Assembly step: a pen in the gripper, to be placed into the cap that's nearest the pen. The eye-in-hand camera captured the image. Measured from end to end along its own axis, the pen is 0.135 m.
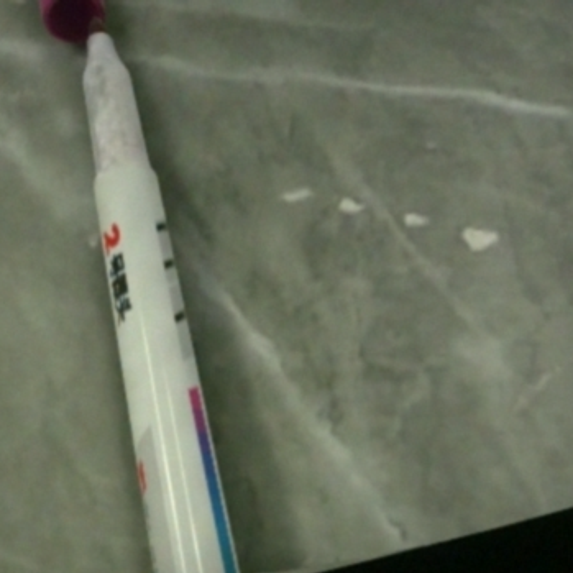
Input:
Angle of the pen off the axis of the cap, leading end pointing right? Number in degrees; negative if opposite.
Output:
+1
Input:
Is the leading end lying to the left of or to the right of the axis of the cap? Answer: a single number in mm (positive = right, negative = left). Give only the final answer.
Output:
+4
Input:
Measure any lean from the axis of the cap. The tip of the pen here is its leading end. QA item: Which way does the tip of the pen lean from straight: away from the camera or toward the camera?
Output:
The tip leans 8° away from the camera.
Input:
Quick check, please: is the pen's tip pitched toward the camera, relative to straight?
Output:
No
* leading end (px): (95, 19)
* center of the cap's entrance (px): (74, 19)
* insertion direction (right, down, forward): [-0.20, -0.96, 0.17]
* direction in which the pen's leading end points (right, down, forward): [-0.19, -0.93, 0.31]
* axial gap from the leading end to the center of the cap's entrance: 1 mm
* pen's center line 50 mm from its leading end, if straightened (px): (149, 285)
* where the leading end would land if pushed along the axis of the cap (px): (94, 15)
